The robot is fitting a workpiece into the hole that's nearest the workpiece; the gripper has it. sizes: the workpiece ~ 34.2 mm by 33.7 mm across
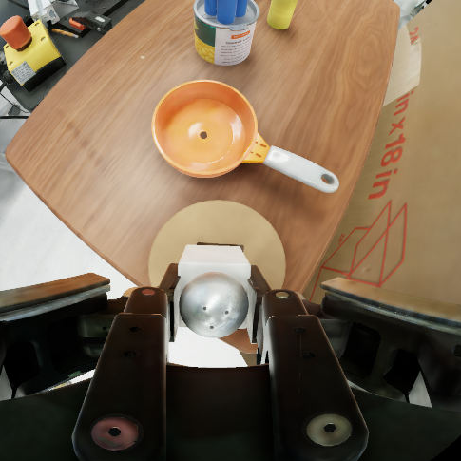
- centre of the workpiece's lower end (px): (212, 272)
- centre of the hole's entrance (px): (218, 268)
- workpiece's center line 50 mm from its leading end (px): (213, 293)
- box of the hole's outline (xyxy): [191, 241, 244, 293]

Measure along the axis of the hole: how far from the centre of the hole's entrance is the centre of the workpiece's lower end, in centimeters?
Can't tell exactly when looking along the axis: roughly 1.1 to 3.1 cm. A look from the side would help.
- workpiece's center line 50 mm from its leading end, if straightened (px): (215, 284)
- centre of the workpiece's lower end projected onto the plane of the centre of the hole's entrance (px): (211, 268)

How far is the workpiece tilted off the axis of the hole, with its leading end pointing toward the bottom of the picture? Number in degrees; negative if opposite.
-5

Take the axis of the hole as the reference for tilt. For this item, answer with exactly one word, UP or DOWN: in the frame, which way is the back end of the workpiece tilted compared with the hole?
DOWN

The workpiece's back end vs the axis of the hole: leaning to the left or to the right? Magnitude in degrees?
left, 1°

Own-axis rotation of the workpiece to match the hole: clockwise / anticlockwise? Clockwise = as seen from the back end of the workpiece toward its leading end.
clockwise

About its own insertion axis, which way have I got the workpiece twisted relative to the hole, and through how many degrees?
Counterclockwise, through 2 degrees.

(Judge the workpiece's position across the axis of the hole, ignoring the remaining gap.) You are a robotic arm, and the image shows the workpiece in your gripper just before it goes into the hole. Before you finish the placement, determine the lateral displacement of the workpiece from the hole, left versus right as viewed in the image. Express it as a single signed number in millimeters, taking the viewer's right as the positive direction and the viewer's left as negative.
-5 mm
